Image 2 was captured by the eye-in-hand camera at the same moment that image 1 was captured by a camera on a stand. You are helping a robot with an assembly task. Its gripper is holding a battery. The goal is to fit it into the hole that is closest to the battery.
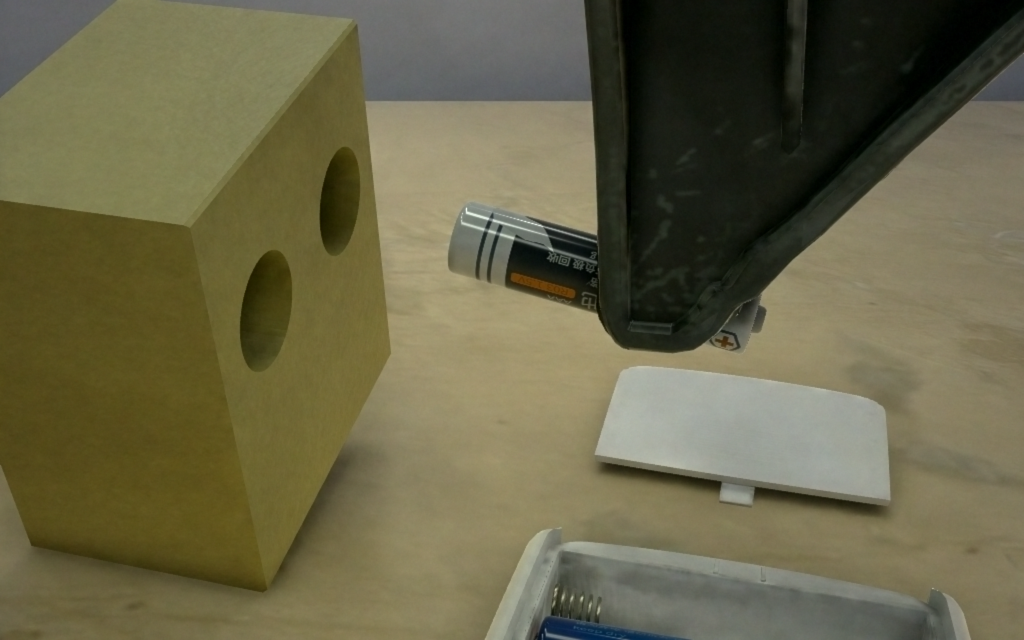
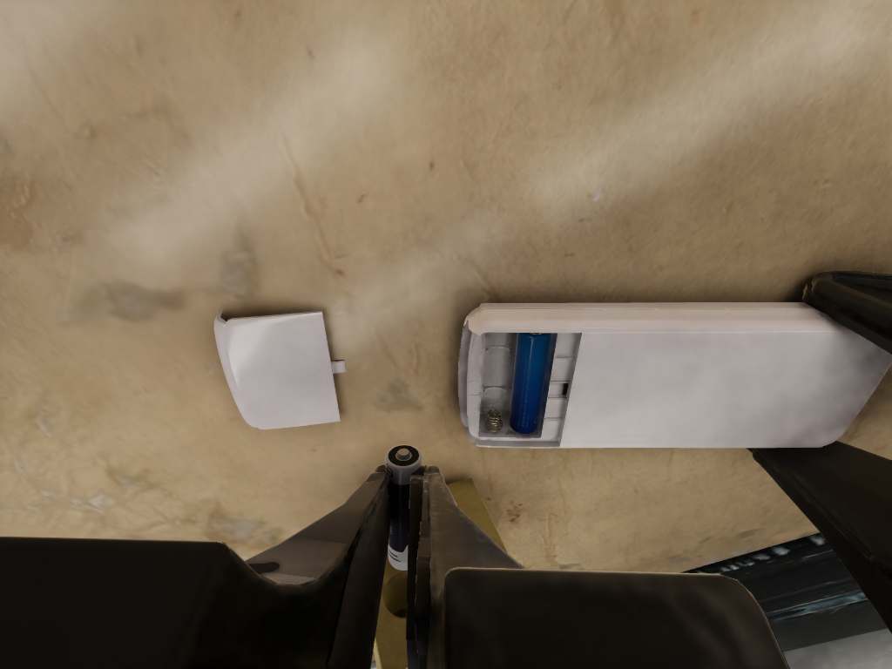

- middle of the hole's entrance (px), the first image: (340, 201)
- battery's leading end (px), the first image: (458, 235)
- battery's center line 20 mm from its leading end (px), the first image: (595, 274)
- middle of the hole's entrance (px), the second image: (406, 593)
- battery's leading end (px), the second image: (404, 557)
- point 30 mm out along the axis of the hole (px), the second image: (404, 543)
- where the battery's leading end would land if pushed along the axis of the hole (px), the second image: (405, 585)
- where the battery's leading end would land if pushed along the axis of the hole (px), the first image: (341, 220)
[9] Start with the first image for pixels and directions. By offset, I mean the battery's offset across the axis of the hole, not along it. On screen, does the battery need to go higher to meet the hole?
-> Yes
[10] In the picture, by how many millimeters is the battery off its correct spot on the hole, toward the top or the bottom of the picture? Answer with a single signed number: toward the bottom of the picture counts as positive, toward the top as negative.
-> +3 mm
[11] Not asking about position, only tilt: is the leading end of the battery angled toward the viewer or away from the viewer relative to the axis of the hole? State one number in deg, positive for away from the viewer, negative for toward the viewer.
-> -2
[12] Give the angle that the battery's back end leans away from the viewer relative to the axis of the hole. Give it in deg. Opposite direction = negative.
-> 2
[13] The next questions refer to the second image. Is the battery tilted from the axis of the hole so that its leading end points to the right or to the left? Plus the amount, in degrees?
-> 1 degree left
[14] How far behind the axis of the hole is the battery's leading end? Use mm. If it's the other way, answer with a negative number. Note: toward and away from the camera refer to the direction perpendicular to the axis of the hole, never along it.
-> 3
